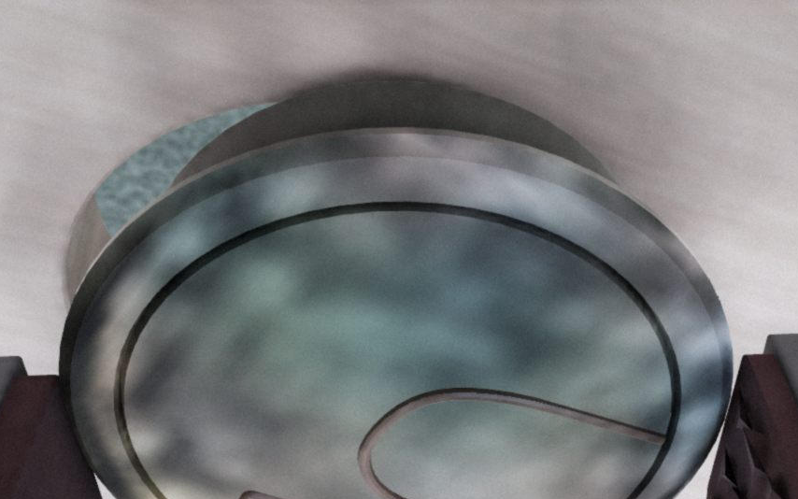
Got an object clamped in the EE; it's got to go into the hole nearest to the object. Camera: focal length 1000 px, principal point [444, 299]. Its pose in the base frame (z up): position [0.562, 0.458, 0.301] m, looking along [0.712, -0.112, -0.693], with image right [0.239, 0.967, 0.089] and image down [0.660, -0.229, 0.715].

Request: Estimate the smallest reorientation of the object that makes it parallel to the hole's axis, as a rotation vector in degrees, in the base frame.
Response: [-2, 6, 0]
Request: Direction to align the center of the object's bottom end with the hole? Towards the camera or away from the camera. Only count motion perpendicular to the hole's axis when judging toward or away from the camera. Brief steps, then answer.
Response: Leading end at [398, 302], hole at [318, 305]
Gap along the axis ≈ 5.8 mm
Pushed straight in, it lands at [394, 255]
Its miss has a component of 46.9 px towards the camera
Scale that way ≈ 7.81 px/mm
Offset = 46.9 / 7.81 = 6.0 mm
Final answer: away
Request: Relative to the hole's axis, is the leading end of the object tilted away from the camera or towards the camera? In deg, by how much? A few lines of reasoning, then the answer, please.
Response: Leading end at [398, 302]
10 mm back along its center line: [397, 386]
If it were straight, that would be at [405, 393]
The difference has a component of 6.8 px towards the camera
At about 8.11 px/mm, that's 6.8 / 8.11 = 0.8 mm
Its back end leans asin(0.8 / 10) = 5° that way, so its leading end points away from the camera
Final answer: away, 5°
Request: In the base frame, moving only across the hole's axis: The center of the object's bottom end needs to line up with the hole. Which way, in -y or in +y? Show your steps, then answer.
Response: Move right ≈ -7.1 mm, along [0.27, 0.96, 0.00]
Move away from the camera ≈ 6.0 mm, along [0.96, -0.27, 0.00]
y: -7.1 × 0.96 + 6.0 × -0.27 = -8.4 mm
Final answer: -y
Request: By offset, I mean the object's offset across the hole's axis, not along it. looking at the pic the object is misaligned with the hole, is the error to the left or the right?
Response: to the right
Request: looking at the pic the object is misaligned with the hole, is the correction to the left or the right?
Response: to the left
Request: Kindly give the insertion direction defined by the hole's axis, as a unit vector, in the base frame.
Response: [0.00, 0.00, -1.00]
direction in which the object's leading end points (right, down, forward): [-0.03, -0.66, 0.75]
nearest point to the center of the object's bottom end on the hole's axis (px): [318, 352]
